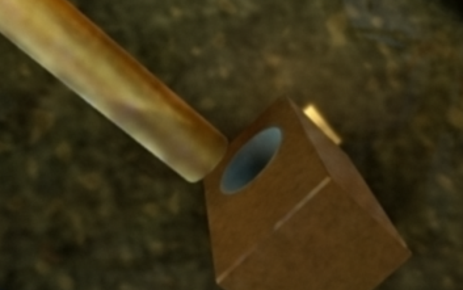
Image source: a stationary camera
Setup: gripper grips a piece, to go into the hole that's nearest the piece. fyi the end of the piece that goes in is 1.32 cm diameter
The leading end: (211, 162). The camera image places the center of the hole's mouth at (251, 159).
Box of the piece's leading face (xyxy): [191, 140, 231, 185]
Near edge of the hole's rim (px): (263, 168)
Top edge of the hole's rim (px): (278, 128)
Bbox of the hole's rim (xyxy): [222, 127, 280, 191]
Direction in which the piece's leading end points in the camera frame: [0.64, 0.59, 0.49]
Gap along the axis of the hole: 5 mm
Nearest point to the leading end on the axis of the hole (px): (235, 145)
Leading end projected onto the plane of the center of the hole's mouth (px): (227, 175)
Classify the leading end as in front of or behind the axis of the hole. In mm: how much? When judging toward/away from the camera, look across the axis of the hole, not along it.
Behind, 5 mm
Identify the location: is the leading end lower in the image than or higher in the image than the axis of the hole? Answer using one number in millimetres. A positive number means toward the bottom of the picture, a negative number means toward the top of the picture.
7
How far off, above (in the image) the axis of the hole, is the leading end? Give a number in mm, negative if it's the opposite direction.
-7
